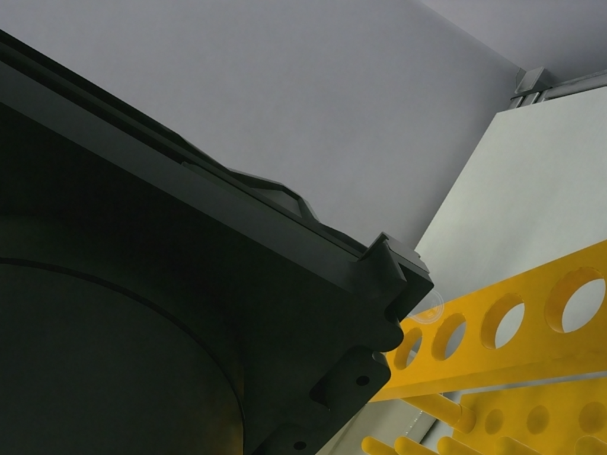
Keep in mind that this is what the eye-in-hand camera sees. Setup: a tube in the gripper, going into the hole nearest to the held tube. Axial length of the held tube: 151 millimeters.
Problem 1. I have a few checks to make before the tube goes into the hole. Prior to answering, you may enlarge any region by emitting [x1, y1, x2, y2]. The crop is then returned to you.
[410, 260, 530, 380]
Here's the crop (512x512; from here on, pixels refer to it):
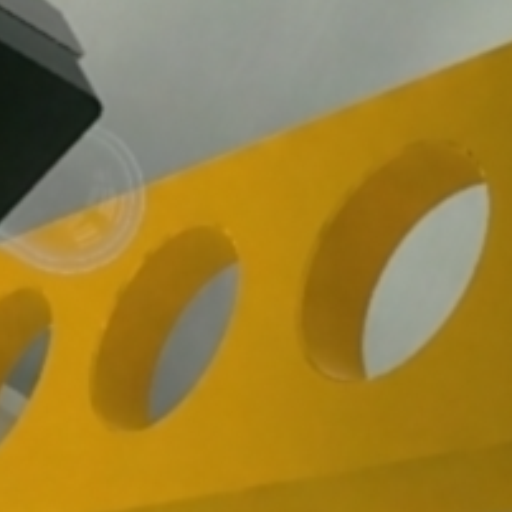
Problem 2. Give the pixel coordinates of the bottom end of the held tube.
(119, 225)
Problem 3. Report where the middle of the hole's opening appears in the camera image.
(161, 325)
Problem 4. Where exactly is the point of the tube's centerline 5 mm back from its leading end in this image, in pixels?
(81, 204)
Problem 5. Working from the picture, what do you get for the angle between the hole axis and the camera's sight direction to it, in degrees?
62
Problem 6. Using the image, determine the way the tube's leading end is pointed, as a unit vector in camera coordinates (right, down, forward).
[0.81, 0.47, 0.34]
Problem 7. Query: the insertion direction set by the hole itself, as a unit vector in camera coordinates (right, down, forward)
[0.86, 0.49, 0.14]
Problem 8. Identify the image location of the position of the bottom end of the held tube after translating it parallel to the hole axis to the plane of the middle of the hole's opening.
(201, 272)
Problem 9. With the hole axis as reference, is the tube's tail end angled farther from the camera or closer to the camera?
closer
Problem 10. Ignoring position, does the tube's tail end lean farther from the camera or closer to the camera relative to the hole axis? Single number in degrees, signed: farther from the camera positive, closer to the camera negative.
-12
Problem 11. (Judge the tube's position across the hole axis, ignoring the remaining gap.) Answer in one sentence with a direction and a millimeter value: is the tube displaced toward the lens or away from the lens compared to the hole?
It is displaced 1.9 mm toward the lens.
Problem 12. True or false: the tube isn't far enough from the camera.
True
